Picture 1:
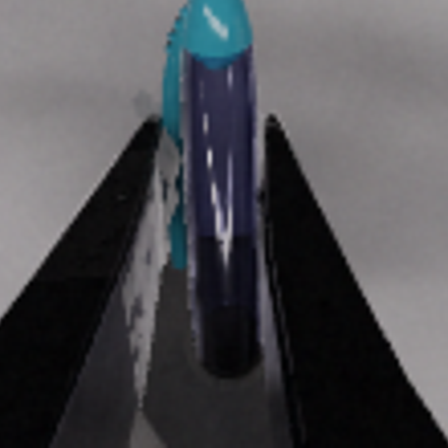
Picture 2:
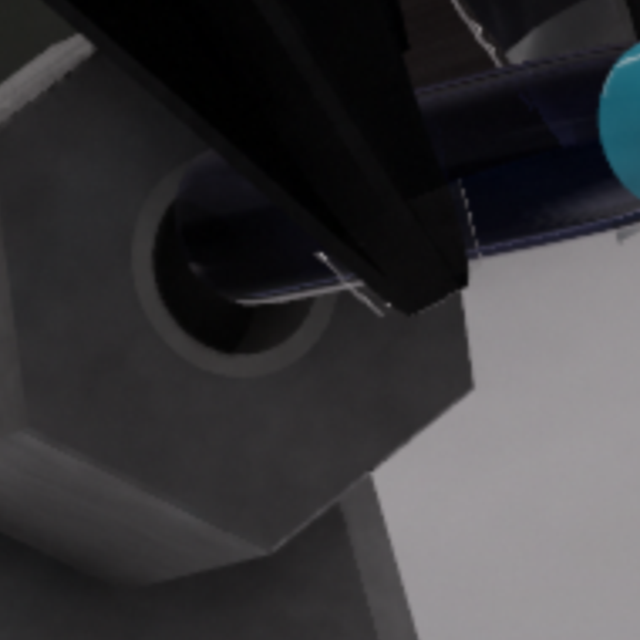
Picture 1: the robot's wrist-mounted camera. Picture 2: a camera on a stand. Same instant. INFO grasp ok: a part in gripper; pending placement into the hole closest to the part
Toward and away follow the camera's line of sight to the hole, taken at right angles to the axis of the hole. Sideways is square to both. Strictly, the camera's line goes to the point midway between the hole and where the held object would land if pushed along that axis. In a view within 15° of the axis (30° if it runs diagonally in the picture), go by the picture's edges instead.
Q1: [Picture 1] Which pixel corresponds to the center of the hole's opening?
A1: (230, 339)
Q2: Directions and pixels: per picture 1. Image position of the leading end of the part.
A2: (228, 337)
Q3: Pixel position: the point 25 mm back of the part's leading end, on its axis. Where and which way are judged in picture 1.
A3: (224, 214)
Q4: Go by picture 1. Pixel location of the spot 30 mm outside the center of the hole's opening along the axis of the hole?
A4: (229, 204)
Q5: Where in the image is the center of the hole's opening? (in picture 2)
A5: (236, 264)
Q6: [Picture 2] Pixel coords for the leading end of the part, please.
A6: (250, 219)
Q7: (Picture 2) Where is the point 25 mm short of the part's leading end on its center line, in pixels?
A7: (423, 180)
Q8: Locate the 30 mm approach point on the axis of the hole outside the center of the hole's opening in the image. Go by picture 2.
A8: (425, 195)
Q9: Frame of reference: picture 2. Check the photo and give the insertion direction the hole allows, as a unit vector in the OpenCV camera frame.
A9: [-0.46, 0.09, 0.88]
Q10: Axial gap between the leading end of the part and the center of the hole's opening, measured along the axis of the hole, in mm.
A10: 4.1 mm
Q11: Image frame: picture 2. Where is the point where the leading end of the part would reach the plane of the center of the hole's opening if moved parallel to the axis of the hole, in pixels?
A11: (226, 228)
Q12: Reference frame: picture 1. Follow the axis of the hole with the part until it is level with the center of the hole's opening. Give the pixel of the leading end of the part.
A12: (228, 354)
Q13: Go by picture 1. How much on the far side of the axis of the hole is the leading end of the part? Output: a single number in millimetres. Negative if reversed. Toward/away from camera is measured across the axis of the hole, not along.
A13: -2.5
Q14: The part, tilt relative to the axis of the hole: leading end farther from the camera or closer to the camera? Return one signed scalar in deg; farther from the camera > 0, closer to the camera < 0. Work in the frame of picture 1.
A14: -3.7
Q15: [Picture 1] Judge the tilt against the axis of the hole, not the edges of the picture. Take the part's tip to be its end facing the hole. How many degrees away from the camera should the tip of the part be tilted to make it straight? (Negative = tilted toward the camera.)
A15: 3.7°
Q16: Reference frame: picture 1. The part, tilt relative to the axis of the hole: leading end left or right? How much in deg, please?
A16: 1.0° right
